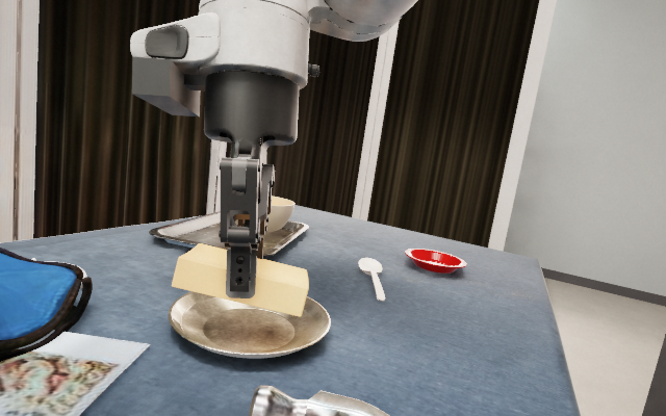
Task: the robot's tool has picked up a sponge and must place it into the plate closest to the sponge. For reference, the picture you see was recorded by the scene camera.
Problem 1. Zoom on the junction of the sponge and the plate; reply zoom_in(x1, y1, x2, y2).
zoom_in(40, 46, 410, 416)
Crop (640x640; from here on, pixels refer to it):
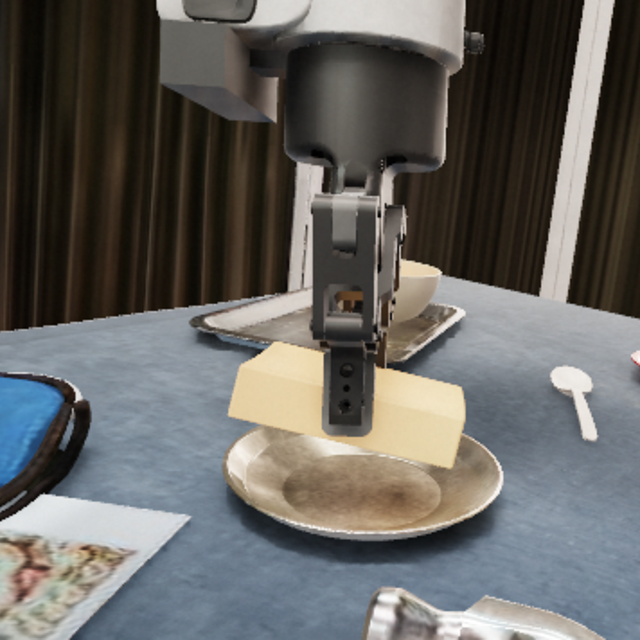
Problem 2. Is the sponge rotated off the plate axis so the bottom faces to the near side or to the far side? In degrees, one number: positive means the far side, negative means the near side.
-5
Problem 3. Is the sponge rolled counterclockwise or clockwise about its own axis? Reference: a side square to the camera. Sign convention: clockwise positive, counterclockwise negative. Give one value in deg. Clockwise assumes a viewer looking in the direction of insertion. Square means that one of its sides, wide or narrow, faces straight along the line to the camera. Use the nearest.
+2
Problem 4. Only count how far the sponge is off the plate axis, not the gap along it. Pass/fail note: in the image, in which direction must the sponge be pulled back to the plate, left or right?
Right
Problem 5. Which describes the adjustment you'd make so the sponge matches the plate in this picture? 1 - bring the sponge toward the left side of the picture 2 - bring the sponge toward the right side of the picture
2
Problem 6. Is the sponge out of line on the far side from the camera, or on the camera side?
On the camera side, 6 mm.
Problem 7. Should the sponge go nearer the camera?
No
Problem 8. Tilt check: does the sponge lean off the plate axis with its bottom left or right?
left
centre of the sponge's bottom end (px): (351, 422)
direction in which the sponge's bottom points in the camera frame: [-0.26, 0.96, 0.04]
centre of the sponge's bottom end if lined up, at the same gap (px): (373, 419)
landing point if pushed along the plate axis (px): (347, 464)
